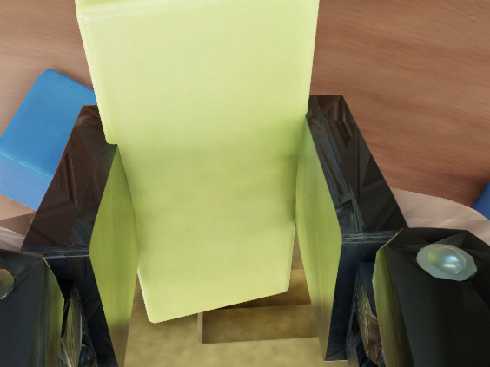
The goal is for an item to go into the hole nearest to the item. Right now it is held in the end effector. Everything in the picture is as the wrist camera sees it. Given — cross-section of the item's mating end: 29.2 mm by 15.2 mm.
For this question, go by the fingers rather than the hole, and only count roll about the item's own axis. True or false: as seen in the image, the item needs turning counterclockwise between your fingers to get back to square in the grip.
False
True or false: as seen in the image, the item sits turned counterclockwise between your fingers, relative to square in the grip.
True
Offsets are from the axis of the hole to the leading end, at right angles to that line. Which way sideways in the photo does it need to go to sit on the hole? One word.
right
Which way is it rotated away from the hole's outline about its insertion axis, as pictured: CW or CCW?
CCW
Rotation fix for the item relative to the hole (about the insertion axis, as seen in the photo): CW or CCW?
CW
